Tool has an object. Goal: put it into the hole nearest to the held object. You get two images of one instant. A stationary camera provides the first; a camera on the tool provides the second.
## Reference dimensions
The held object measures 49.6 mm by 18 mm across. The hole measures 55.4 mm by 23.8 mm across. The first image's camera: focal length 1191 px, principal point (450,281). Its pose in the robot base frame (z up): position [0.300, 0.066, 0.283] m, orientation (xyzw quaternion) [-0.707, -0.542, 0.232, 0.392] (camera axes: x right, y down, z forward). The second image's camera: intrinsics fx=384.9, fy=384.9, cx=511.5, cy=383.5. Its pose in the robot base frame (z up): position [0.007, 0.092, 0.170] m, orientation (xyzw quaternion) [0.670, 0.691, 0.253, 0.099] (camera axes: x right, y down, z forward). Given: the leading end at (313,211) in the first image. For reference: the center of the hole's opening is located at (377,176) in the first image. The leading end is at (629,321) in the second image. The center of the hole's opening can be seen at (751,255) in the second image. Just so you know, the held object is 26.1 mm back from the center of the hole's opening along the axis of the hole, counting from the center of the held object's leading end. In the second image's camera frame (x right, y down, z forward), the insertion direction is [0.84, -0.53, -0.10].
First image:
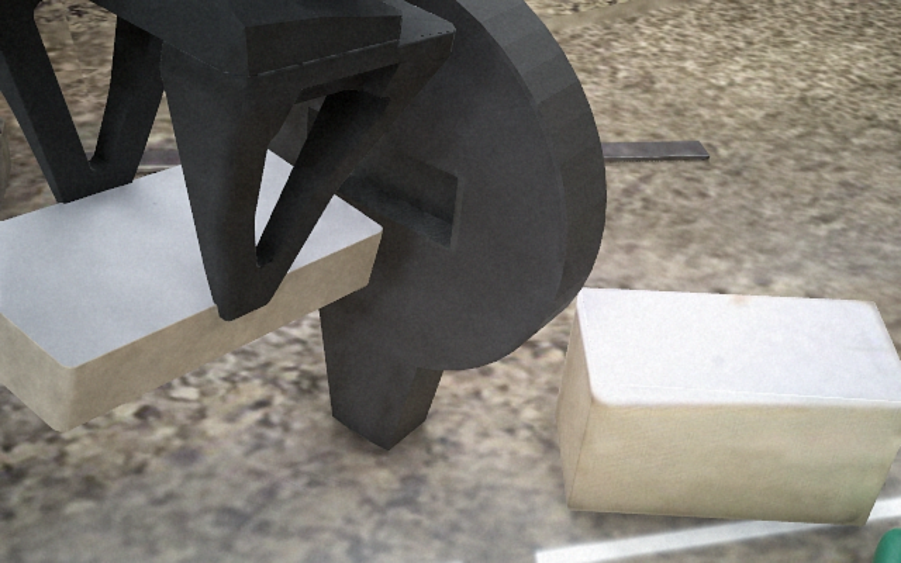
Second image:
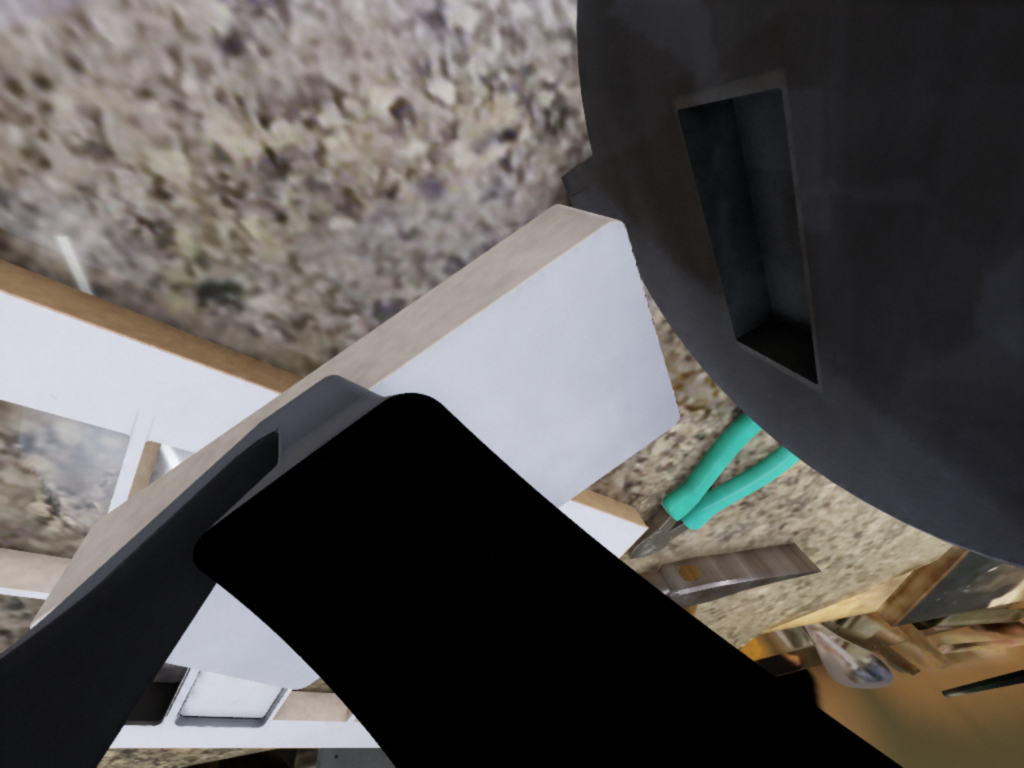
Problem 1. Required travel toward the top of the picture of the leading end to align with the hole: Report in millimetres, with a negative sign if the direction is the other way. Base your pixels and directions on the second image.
-2
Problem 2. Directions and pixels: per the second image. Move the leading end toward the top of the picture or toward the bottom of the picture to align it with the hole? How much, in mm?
Down, 2 mm
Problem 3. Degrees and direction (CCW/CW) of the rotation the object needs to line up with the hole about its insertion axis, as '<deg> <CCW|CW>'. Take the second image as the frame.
7 CCW
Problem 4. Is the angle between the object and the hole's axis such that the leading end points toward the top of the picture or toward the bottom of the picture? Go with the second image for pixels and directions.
Up
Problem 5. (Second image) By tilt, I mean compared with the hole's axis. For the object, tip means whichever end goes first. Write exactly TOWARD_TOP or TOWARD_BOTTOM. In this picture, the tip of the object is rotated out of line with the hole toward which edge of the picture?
TOWARD_TOP
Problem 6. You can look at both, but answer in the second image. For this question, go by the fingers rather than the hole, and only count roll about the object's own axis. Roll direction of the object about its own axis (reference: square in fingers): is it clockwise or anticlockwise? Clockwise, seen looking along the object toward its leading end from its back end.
Clockwise
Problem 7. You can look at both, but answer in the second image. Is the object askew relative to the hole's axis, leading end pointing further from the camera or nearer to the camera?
Further
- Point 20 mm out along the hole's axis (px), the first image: (331,202)
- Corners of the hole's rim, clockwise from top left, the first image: (307,106), (458,177), (449,249), (305,175)
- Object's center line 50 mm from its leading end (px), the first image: (175,265)
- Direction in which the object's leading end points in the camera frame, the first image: [0.59, -0.31, 0.74]
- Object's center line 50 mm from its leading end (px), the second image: (423,465)
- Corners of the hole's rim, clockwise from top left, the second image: (676,110), (781,87), (818,385), (736,340)
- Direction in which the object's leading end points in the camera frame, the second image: [0.82, -0.57, 0.02]
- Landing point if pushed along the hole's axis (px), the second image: (747,247)
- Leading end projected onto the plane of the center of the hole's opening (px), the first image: (373,176)
